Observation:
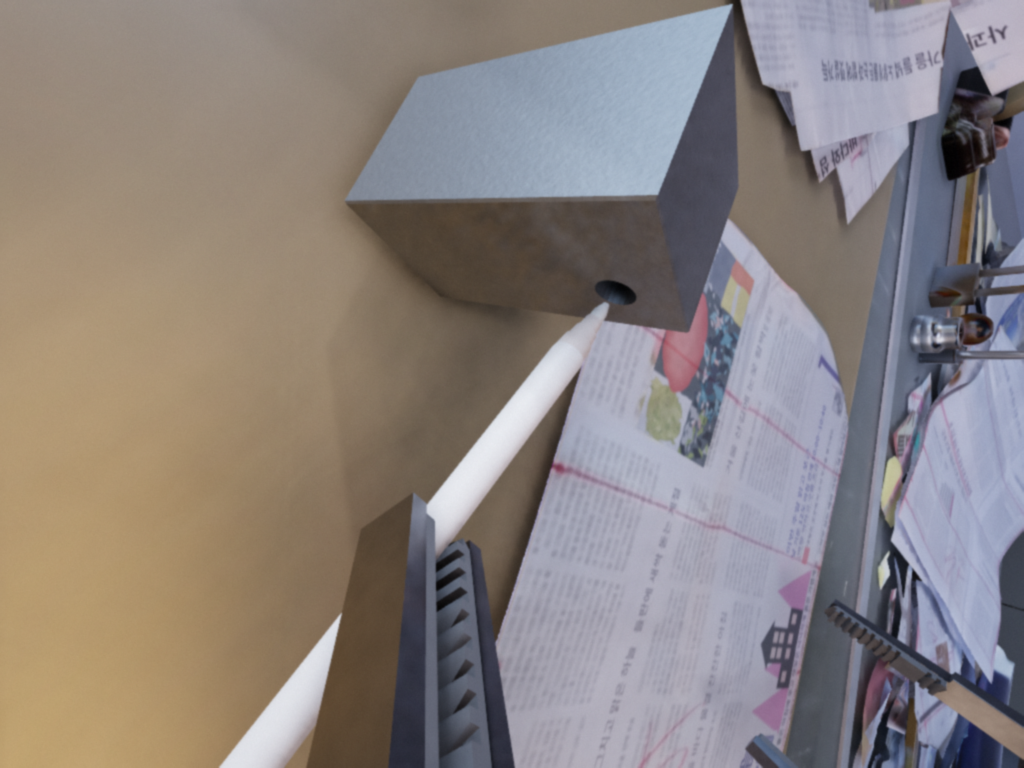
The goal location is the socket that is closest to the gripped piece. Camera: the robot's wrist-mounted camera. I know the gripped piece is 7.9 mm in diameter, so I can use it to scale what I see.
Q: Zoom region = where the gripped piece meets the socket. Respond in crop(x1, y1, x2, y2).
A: crop(490, 220, 700, 430)
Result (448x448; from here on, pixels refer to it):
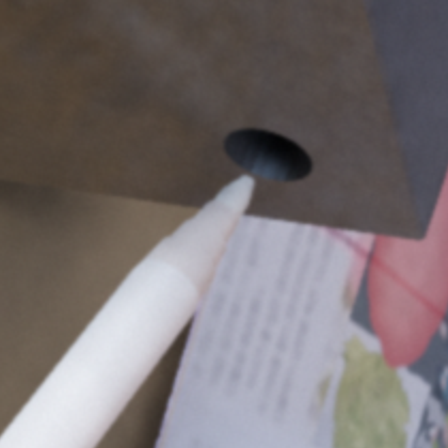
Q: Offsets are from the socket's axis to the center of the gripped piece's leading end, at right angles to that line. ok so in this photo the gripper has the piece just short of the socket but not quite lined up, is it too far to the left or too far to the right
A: too far to the left
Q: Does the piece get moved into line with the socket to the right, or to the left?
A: right
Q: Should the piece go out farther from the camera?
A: No
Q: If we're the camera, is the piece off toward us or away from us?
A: away from us
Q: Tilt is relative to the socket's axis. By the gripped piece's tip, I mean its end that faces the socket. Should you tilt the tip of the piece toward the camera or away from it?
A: toward
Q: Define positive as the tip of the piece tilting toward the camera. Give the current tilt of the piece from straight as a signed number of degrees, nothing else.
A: -10.0
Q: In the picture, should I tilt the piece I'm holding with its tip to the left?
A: Yes
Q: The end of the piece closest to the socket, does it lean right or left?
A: It leans right.
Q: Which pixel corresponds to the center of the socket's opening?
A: (267, 155)
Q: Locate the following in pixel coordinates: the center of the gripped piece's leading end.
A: (249, 179)
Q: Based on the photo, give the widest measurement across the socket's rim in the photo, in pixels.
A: 93
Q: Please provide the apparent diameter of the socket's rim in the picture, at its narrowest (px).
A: 46
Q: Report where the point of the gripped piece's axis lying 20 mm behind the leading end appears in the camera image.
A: (153, 304)
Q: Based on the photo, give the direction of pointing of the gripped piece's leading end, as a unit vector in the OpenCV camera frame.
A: [0.58, -0.73, 0.36]
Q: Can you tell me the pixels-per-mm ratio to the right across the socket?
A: 9.1
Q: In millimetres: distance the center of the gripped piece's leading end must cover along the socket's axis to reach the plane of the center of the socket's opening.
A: 1.9 mm
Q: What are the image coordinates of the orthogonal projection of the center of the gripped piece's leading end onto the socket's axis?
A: (261, 170)
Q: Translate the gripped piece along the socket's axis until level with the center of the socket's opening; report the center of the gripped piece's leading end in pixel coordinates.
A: (255, 164)
